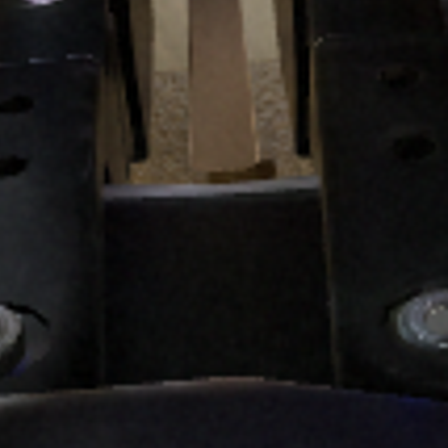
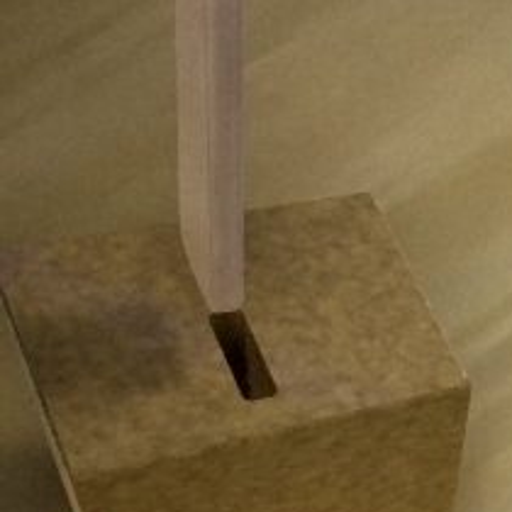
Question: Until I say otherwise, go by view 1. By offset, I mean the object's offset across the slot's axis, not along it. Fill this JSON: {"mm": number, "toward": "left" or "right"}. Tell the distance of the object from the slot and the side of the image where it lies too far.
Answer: {"mm": 2.8, "toward": "left"}

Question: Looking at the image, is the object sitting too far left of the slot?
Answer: Yes

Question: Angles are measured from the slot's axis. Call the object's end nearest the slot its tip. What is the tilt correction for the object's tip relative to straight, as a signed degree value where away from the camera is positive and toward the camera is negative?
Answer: +4°

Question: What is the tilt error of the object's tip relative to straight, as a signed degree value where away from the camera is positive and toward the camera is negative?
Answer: -4°

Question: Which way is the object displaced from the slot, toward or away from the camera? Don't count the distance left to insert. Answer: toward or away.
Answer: toward

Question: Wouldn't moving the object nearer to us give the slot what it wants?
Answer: No
